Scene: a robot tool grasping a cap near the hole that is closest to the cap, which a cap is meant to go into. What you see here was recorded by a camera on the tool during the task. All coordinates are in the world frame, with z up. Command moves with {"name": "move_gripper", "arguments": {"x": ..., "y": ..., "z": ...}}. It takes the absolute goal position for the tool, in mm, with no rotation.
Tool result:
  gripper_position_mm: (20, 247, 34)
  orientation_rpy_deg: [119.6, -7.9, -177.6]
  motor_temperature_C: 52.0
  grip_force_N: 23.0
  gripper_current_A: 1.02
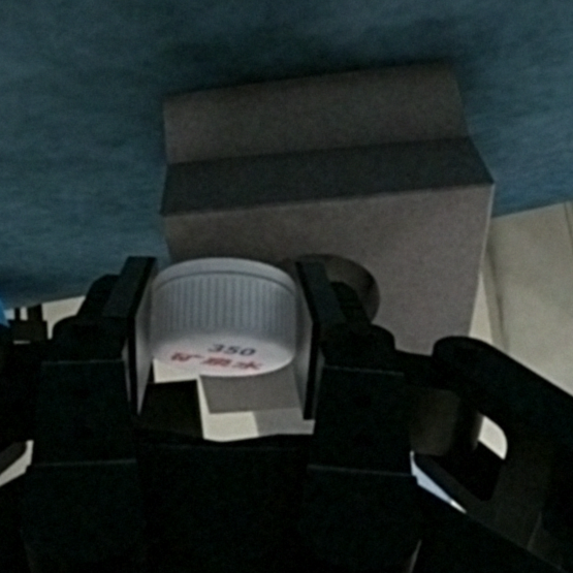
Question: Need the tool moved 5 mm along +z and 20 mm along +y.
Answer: {"name": "move_gripper", "arguments": {"x": 20, "y": 267, "z": 39}}
